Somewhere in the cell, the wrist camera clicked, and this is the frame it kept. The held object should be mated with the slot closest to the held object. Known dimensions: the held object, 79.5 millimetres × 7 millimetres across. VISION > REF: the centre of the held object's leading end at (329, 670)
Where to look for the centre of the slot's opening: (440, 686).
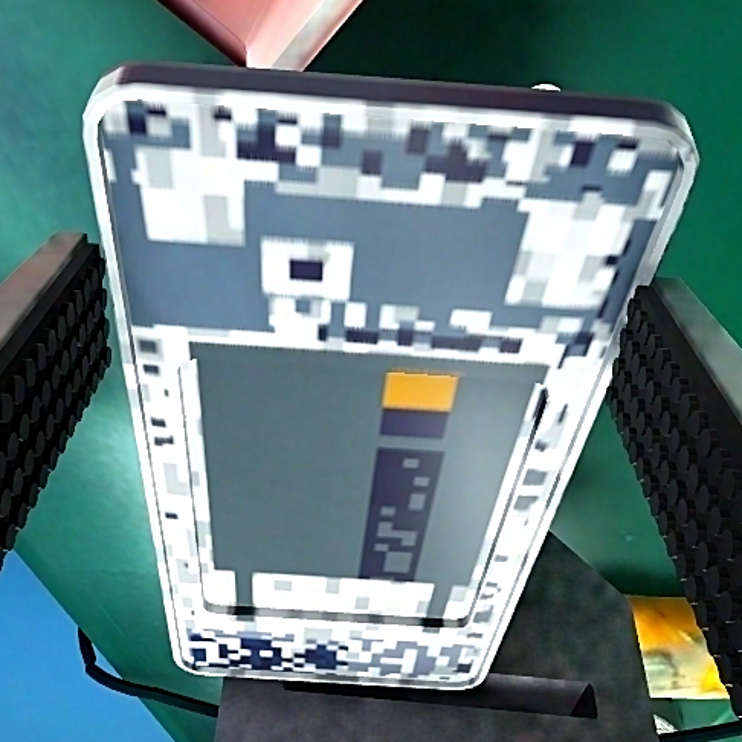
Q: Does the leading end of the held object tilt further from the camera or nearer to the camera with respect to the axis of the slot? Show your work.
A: If it were straight, the held object would be seen about 29° from end-on
It's seen about 25° from end-on
Its back end leans 29 - 25 = 4° nearer to the camera, so its leading end points further from the camera
=> Further

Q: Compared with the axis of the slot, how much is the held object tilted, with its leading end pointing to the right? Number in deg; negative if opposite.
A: 1

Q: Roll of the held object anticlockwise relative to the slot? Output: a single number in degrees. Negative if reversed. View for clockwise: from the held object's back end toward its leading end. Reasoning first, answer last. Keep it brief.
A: Across its leading end, its midline runs from (191, 662) to (465, 679)
Matched to the slot, that would run from (191, 660) to (465, 681)
So it's rolled about 1° anticlockwise
=> 1
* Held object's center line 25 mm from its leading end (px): (334, 625)
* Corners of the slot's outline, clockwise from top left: (285, 654), (592, 682), (598, 719), (282, 689)
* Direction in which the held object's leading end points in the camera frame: [-0.06, 0.64, 0.76]
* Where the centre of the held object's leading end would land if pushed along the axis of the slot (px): (328, 673)
